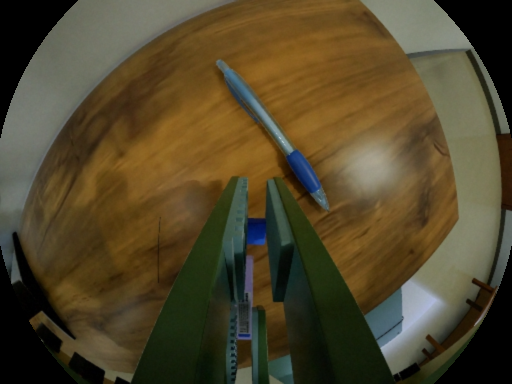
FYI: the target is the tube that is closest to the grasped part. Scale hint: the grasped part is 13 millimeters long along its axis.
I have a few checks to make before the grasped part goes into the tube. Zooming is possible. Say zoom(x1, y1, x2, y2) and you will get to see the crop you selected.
zoom(210, 190, 310, 290)
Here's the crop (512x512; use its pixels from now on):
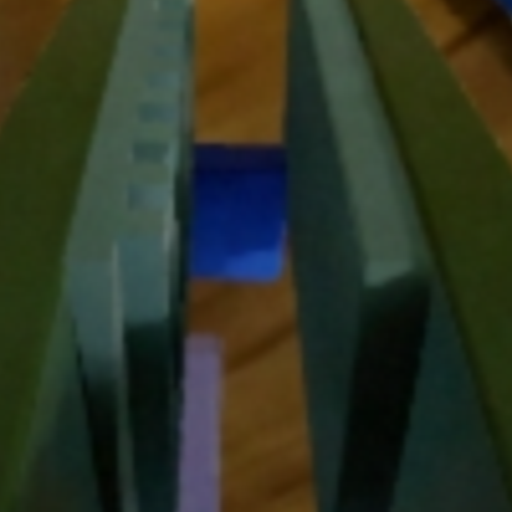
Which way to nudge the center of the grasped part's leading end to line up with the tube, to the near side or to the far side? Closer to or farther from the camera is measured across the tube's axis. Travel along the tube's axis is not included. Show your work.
Leading end at [232, 269], tube at [170, 344]
Gap along the axis ≈ 10.4 mm
Pushed straight in, it lands at [230, 364]
Its miss has a component of 19.5 px to the near side
Scale that way ≈ 4.54 px/mm
Offset = 19.5 / 4.54 = 4.3 mm
So: Far side
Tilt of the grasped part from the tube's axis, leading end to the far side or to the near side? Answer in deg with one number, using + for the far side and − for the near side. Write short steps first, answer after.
If it were straight, the grasped part would be seen about 67° from end-on
It's seen about 53° from end-on
Its rear end leans 67 - 53 = 14° to the near side, so its leading end points to the far side
So: 14
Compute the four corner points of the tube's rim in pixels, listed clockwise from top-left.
[125, 335], [215, 336], [216, 353], [122, 351]
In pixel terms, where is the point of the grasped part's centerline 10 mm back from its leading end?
[234, 181]
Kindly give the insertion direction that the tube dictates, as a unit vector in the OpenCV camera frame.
[-0.02, 0.99, 0.12]
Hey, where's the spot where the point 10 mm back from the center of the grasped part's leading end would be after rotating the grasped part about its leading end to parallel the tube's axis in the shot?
[234, 169]
